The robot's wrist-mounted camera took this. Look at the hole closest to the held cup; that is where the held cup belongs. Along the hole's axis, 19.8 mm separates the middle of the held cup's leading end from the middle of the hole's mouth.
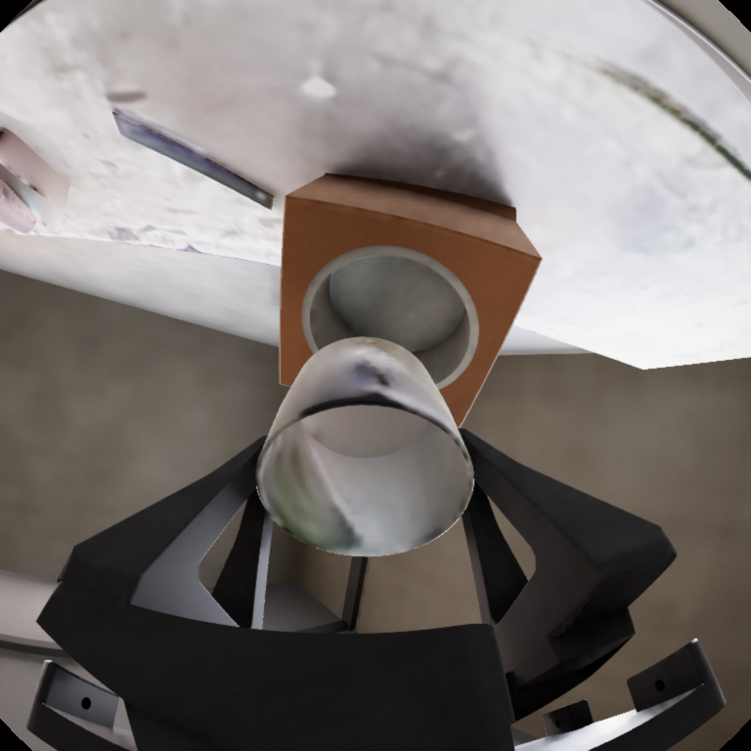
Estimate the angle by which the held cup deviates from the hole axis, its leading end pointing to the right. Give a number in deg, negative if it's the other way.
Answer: -8

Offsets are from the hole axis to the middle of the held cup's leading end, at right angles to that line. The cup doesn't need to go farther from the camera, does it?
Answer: No, it doesn't.

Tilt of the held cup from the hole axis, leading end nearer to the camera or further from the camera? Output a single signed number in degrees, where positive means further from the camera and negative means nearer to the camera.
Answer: 16

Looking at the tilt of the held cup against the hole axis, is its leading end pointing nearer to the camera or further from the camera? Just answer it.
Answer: Further

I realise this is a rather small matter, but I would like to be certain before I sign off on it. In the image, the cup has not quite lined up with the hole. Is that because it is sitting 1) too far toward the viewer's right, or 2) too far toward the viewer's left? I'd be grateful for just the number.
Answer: 2
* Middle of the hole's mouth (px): (388, 332)
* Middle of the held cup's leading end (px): (364, 402)
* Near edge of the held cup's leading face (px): (377, 336)
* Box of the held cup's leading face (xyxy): [294, 335, 433, 456]
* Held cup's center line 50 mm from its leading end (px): (366, 490)
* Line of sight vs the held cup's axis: 31 deg
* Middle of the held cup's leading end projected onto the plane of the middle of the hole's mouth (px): (372, 371)
